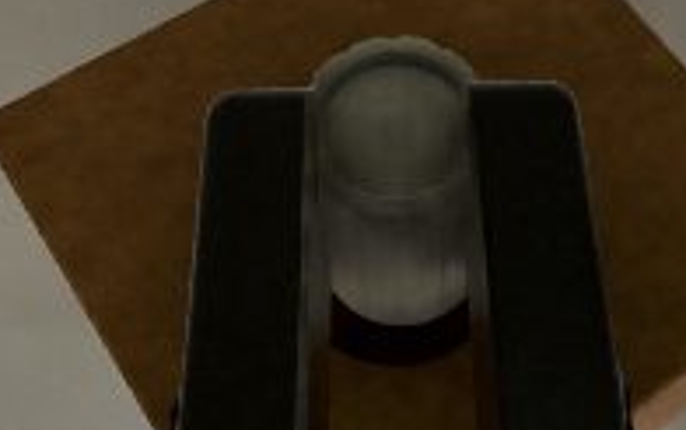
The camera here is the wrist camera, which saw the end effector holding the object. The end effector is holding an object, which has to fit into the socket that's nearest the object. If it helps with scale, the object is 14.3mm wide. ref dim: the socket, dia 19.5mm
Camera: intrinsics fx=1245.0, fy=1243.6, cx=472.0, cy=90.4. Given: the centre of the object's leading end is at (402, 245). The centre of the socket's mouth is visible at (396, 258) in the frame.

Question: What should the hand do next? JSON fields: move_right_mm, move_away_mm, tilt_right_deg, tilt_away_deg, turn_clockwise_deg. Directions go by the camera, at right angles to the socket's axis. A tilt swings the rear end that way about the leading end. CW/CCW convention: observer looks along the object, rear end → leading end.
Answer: {"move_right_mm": -0.5, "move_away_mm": -0.2, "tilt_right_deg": 1, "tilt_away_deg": 6, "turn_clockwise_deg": 0}
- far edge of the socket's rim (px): (396, 160)
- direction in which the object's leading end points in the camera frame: [-0.04, 0.40, 0.91]
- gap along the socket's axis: 3 mm
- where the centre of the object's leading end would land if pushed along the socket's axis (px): (402, 256)
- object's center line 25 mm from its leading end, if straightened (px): (401, 106)
